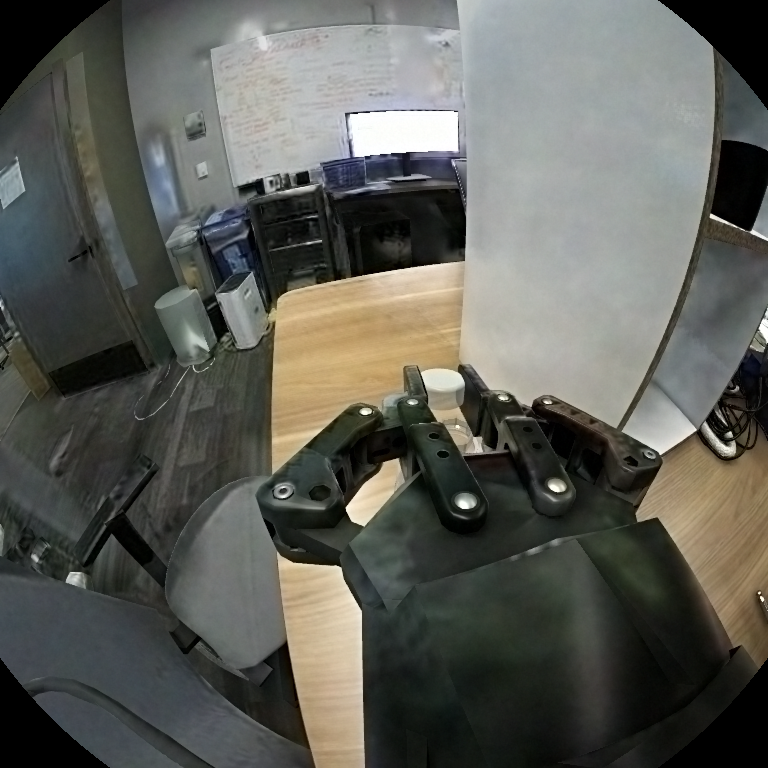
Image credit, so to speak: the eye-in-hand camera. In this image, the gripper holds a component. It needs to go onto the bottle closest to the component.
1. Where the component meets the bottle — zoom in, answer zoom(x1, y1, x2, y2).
zoom(370, 350, 490, 470)
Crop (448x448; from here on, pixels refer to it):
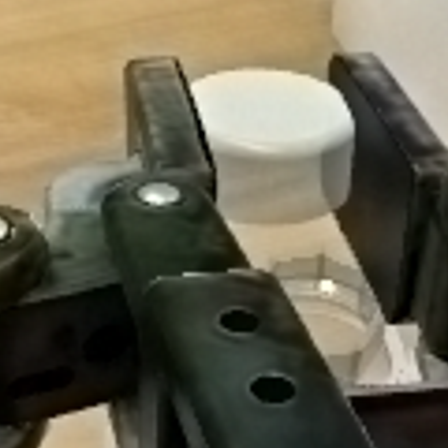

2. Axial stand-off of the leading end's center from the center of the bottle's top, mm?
8.9 mm

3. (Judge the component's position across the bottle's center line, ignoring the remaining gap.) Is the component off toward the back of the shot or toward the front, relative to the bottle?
Toward the back

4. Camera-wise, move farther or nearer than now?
Nearer

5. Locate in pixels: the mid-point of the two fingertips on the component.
(250, 113)

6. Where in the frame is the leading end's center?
(260, 177)

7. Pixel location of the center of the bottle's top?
(315, 301)

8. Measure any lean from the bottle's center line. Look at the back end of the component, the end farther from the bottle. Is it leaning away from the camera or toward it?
Away

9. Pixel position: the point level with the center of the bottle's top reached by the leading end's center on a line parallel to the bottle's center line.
(258, 222)

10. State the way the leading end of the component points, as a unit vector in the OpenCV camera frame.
[0.03, 0.89, 0.45]

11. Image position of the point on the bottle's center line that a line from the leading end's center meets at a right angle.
(320, 257)

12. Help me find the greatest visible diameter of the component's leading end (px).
183 px

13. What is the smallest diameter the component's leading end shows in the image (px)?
89 px

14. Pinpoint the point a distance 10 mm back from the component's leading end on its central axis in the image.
(264, 112)
